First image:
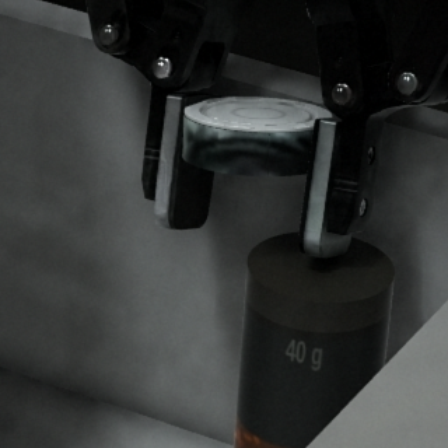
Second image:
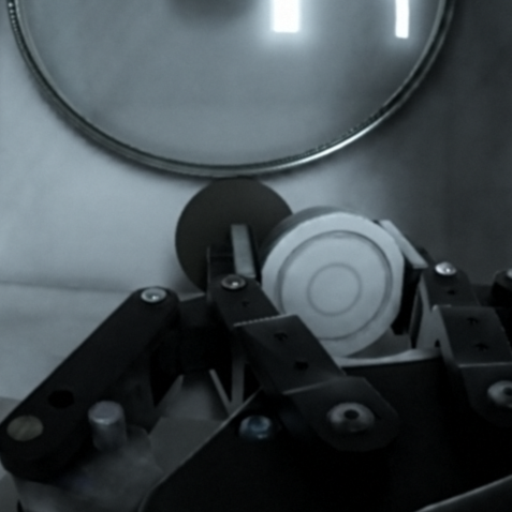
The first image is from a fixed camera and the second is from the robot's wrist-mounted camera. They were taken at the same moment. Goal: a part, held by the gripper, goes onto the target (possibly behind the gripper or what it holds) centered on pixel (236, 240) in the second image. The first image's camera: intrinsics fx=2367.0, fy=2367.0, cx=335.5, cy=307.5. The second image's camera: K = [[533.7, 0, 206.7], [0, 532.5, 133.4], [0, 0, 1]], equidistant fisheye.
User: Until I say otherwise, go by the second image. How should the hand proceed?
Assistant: Swing the part's back end 7.1° left and 10.7° up in the image, pivoting on its leading end. Shift the part 26 mm left and 9 mm up in the image. Then guide it straight on.
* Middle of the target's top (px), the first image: (320,265)
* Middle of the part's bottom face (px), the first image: (256,158)
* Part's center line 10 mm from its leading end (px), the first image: (258,123)
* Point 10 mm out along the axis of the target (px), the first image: (323,233)
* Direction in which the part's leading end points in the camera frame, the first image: [-0.05, 0.96, 0.29]
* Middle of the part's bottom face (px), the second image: (323,275)
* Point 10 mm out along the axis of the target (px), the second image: (235,242)
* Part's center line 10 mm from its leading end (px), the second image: (332,286)
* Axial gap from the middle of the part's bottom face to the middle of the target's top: 22 mm
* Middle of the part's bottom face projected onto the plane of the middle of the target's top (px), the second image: (316,266)
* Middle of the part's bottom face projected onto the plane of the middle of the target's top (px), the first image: (251,228)
